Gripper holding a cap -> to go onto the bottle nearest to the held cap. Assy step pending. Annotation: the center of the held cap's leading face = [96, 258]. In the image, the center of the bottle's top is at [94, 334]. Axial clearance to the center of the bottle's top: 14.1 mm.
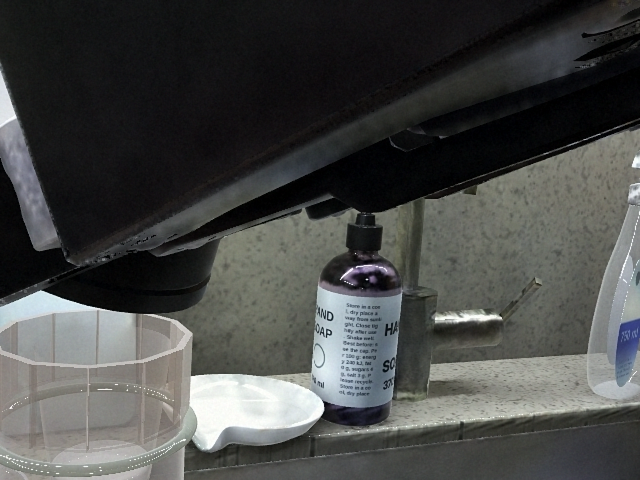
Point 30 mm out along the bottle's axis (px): [97, 171]
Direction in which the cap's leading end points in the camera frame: [-0.37, 0.90, 0.25]
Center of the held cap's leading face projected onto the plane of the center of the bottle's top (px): [95, 333]

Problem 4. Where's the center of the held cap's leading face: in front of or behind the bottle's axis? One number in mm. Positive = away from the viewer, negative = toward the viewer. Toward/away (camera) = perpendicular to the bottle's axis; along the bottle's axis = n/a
0.6

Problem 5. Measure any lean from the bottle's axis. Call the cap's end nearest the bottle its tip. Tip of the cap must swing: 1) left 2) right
2

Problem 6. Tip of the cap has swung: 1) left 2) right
1

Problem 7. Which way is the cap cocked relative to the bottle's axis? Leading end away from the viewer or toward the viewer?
Away

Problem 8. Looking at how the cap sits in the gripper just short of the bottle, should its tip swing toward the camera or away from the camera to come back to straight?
Its tip should swing 11° toward the camera.
